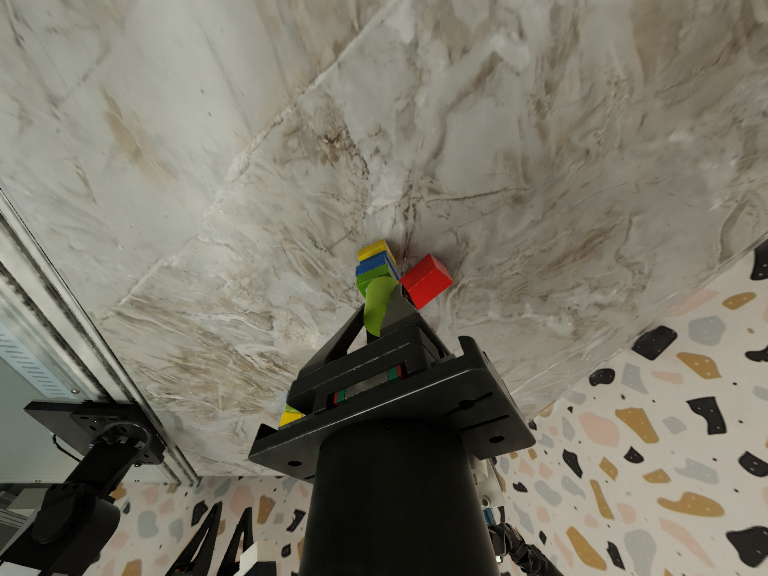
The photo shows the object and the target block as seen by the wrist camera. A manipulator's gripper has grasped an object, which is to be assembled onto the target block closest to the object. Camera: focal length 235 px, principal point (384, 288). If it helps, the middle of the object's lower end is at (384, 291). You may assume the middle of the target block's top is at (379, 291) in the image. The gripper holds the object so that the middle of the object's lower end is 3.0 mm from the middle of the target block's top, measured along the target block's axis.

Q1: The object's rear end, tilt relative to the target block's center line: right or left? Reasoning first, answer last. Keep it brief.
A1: Leading end at (384, 291)
20 mm back along its center line: (384, 306)
If it were straight, that would be at (386, 308)
The difference has a component of 1.7 px left
At about 1.38 px/mm, that's 1.7 / 1.38 = 1.2 mm
Its rear end leans asin(1.2 / 20) = 3° that way, so its leading end points right
=> left
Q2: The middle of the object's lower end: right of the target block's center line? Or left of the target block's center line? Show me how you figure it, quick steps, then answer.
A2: Leading end at (384, 291), target block at (379, 291)
Gap along the axis ≈ 3.0 mm
Pushed straight on, it lands at (384, 289)
Its miss has a component of 5.1 px right
Scale that way ≈ 1.24 px/mm
Offset = 5.1 / 1.24 = 4.1 mm
=> right
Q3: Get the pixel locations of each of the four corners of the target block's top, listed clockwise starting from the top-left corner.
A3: (355, 286), (387, 271), (402, 297), (372, 309)
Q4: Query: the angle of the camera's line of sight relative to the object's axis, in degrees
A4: 33°
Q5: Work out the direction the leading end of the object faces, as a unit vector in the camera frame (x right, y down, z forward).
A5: [0.01, -0.53, 0.85]
